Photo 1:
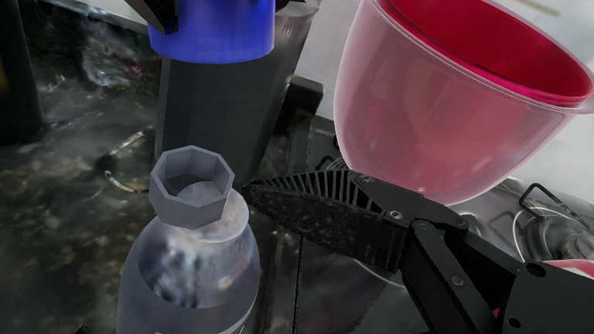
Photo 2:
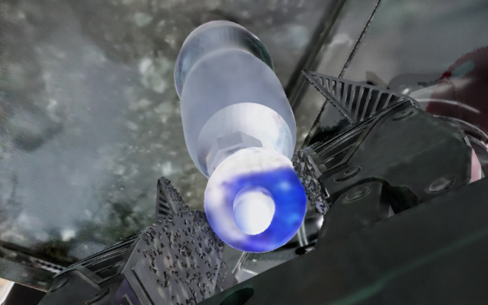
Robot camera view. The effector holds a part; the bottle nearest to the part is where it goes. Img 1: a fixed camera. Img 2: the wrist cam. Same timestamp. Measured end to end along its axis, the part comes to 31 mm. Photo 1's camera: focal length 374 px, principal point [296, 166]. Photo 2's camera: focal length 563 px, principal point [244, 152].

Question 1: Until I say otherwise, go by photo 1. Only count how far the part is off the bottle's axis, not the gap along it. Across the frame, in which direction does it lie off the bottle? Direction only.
left
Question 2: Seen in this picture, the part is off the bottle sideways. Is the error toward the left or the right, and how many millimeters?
Toward the left, 1.5 mm
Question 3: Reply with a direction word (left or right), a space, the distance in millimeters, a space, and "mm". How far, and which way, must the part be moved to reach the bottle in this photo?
right 1.5 mm
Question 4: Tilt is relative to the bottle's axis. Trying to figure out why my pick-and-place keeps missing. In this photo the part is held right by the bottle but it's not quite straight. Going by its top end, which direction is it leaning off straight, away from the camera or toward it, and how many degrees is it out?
Away from the camera, 12.9°
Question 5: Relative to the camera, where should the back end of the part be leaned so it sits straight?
Toward the camera
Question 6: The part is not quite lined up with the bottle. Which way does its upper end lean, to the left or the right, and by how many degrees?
To the left, 13.7°
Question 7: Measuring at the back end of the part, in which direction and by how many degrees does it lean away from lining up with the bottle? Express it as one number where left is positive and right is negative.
+13.7°
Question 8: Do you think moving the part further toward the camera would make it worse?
No
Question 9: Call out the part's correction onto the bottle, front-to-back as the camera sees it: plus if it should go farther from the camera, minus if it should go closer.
-9.9 mm
